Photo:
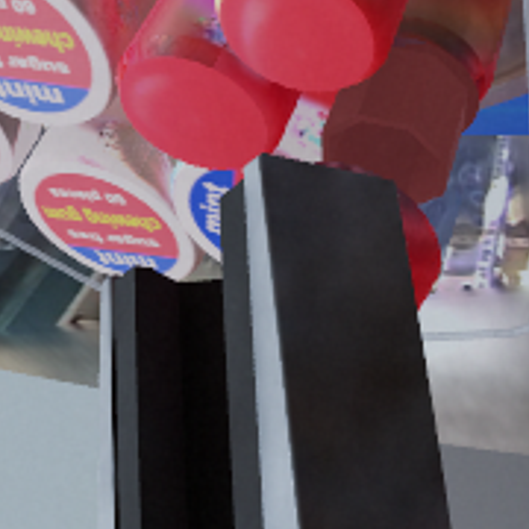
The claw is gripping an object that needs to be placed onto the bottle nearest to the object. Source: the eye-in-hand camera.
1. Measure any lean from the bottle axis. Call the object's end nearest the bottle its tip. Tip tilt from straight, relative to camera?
7° away from the camera.

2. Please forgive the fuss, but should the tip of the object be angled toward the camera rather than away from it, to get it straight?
Yes

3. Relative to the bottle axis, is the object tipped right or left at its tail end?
left

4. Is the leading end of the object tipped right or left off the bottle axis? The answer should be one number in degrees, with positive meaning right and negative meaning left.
+11
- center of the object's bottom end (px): [357, 234]
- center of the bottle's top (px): [383, 164]
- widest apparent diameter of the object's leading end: 182 px
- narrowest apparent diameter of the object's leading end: 118 px
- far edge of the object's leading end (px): [336, 286]
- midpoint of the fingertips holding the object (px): [233, 246]
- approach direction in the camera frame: [0.34, -0.76, 0.56]
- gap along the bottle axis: 17 mm
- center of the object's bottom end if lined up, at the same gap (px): [355, 242]
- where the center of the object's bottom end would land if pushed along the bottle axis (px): [384, 155]
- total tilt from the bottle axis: 13 degrees
